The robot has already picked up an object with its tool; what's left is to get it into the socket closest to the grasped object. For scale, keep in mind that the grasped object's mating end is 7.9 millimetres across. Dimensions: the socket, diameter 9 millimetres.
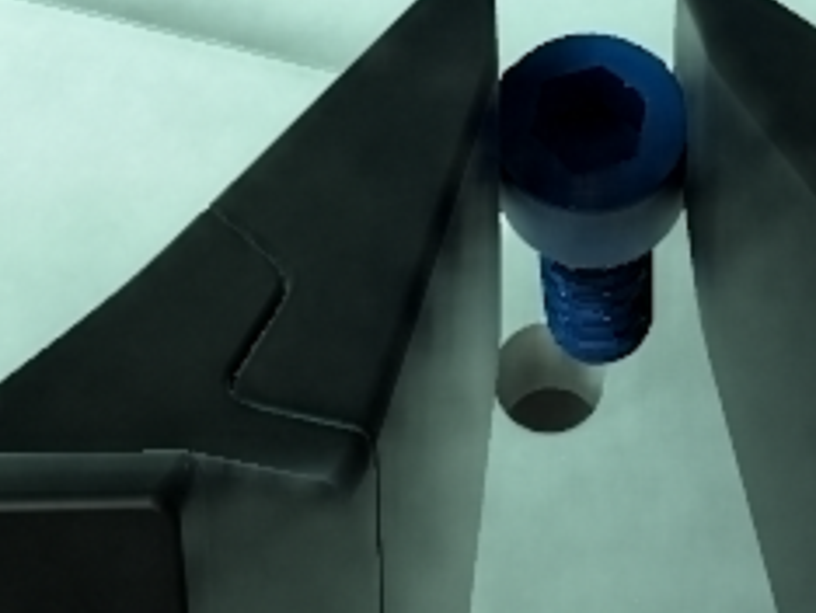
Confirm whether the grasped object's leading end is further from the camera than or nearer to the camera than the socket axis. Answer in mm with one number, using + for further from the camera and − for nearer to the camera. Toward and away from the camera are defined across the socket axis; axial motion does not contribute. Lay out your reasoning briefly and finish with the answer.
Lower end at [598, 310], socket at [548, 375]
Gap along the axis ≈ 19.0 mm
Pushed straight in, it lands at [598, 411]
Its miss has a component of 36.3 px nearer to the camera
Scale that way ≈ 12.38 px/mm
Offset = 36.3 / 12.38 = 2.9 mm
Final answer: -2.9
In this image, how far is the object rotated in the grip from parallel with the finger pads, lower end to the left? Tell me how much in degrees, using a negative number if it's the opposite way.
-4
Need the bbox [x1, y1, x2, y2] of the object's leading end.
[544, 258, 653, 364]
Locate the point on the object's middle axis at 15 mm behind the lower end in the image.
[593, 214]
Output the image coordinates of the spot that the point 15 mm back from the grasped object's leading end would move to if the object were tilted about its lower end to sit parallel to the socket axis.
[599, 213]
